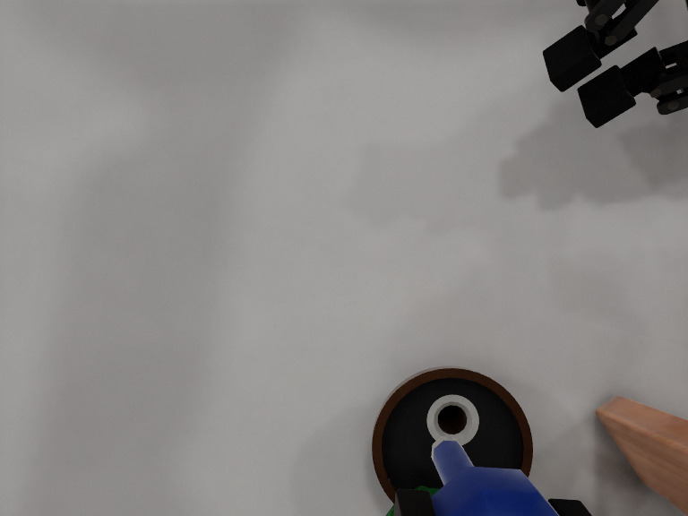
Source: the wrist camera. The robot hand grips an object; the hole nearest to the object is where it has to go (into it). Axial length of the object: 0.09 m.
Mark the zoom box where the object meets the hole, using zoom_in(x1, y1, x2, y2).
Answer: zoom_in(380, 370, 510, 500)
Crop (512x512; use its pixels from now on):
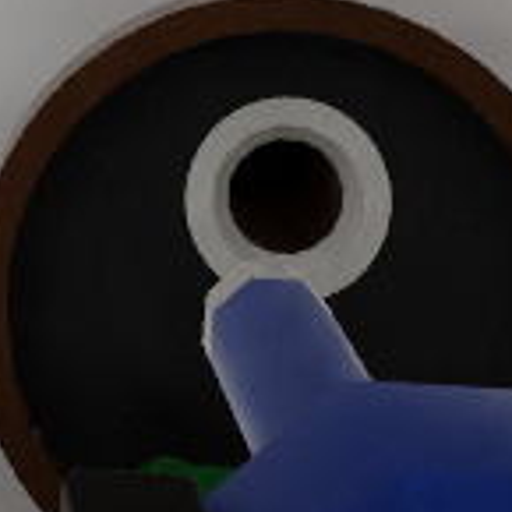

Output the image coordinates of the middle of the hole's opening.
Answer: [288, 200]

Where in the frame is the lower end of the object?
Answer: [258, 312]

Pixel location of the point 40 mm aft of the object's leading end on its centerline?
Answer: [348, 485]

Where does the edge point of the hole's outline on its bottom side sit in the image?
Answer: [288, 272]

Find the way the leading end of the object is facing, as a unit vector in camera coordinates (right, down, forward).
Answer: [-0.03, -0.06, 1.00]

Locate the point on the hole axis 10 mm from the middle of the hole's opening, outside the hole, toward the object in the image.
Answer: [298, 217]

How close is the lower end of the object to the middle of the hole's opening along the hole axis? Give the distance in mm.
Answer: Can't tell exactly from nearly end-on: probably 51 to 86 mm. A look from the side would help.

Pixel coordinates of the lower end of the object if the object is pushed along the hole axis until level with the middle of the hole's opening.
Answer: [195, 177]

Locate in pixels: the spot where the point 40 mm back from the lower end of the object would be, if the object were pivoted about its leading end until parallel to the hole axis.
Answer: [312, 428]

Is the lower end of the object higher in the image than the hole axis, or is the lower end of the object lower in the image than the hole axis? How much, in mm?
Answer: Higher, 2.4 mm

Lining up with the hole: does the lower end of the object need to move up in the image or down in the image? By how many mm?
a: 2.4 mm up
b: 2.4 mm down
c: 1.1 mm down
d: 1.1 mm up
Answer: b

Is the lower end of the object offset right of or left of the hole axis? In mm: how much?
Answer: Left, 9.8 mm

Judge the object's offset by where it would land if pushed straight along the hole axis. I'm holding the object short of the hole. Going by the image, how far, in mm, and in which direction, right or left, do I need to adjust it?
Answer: 9.8 mm, right

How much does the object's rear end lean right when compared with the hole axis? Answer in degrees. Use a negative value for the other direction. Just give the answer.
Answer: 4

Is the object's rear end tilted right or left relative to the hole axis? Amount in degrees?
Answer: Right, 4 degrees

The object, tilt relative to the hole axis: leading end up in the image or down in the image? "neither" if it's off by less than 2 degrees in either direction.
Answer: Up

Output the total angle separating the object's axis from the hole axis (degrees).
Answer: 7 degrees
